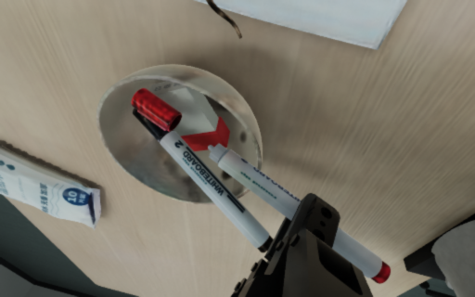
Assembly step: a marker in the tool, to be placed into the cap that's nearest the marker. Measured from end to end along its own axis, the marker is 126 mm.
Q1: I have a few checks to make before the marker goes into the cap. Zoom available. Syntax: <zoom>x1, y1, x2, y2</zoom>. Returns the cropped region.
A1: <zoom>170, 80, 280, 190</zoom>
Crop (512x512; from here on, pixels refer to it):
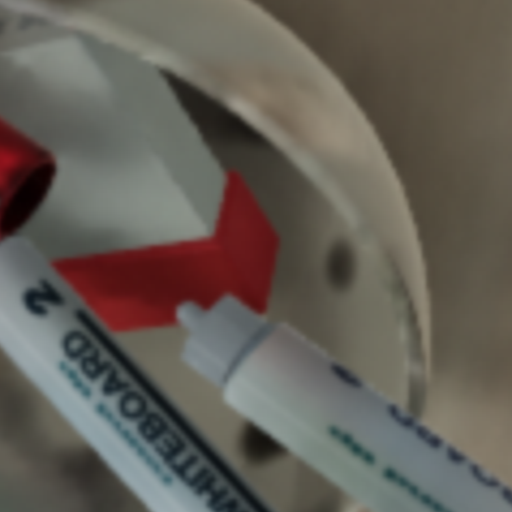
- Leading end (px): [179, 307]
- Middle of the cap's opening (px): [27, 198]
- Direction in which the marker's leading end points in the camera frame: [-0.80, -0.58, 0.17]
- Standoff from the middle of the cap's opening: 26.7 mm
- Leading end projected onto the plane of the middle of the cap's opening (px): [24, 199]
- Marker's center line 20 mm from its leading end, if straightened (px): [296, 388]
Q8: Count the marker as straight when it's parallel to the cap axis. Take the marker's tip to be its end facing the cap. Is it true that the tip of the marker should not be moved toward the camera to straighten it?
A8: No
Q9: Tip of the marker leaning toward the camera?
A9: No
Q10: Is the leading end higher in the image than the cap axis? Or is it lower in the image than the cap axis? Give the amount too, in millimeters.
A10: 0.3 mm lower
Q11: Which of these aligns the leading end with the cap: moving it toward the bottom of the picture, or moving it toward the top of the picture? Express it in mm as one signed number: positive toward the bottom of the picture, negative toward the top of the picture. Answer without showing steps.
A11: -0.3
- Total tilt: 7.5°
